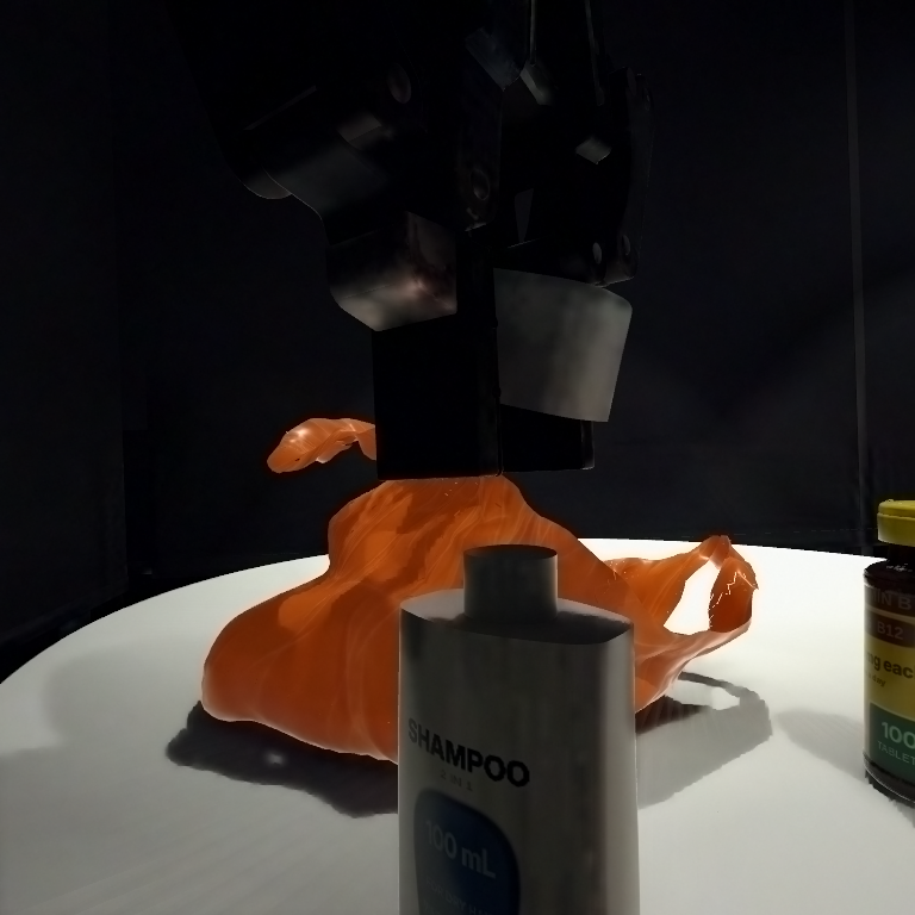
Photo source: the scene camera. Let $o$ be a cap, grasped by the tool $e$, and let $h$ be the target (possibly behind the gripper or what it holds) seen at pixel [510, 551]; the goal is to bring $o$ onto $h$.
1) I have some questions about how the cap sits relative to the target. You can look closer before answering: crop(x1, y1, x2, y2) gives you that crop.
crop(180, 180, 680, 680)
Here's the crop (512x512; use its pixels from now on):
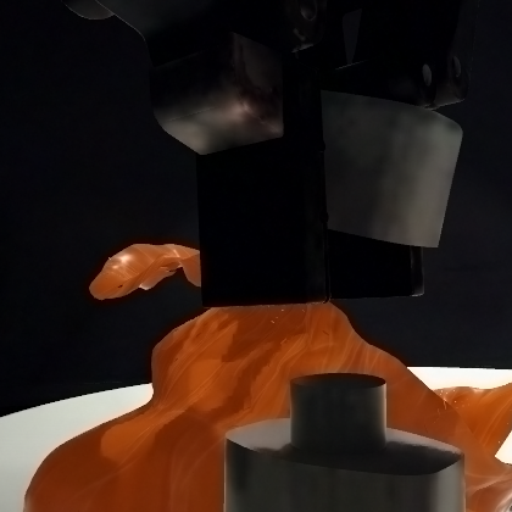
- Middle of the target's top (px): [337, 379]
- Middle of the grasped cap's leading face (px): [315, 222]
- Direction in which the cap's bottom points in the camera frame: [-0.18, 0.97, 0.16]
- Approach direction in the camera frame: [0.00, 1.00, 0.00]
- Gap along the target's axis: 29.4 mm
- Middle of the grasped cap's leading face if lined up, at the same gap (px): [338, 222]
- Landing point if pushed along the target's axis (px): [314, 380]
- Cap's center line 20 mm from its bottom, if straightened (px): [315, 115]
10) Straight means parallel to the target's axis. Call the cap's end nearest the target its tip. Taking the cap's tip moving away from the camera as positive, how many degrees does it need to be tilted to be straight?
-8°
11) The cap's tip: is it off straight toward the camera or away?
Away, by 8°.
